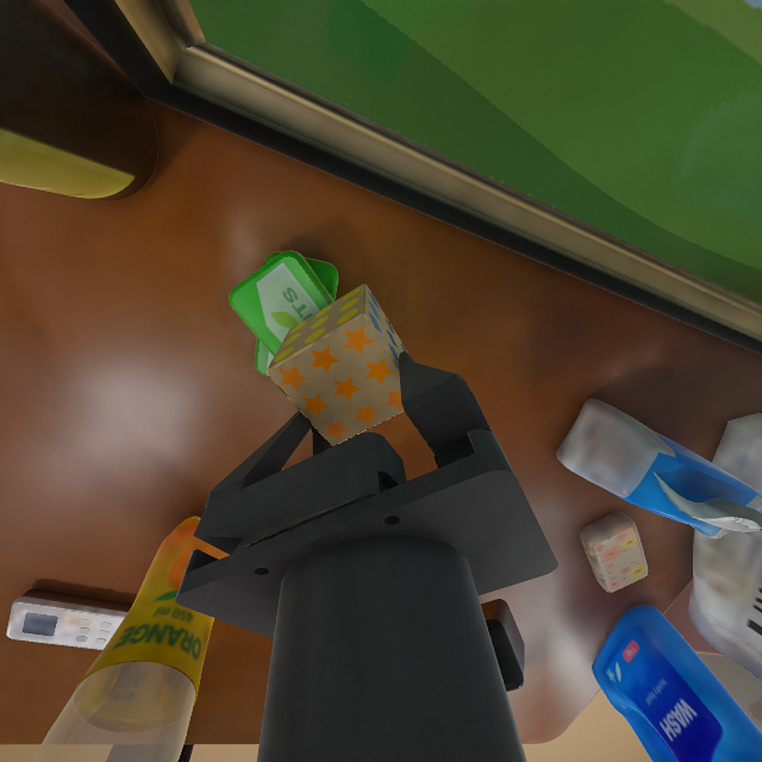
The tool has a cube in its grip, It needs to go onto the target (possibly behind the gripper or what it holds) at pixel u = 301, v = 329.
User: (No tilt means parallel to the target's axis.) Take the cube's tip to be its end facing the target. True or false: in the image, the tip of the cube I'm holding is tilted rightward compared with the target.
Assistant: True
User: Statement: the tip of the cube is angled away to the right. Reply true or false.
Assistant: true
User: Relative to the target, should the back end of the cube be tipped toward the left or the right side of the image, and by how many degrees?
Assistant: Toward the right side, 6 degrees
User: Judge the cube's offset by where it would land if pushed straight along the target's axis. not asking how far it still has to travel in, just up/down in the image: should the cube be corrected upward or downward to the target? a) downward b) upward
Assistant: b
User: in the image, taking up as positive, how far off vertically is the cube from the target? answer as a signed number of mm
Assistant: -7.0 mm
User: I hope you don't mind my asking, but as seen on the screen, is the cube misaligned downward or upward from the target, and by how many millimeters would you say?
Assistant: Downward, 7.0 mm
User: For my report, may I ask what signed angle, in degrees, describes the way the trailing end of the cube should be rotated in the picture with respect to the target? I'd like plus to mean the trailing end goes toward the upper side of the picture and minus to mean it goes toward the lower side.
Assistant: +8°
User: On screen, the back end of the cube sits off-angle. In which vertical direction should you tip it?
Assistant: Up
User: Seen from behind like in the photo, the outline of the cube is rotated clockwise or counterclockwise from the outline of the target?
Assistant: clockwise
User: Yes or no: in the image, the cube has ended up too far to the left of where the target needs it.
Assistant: No
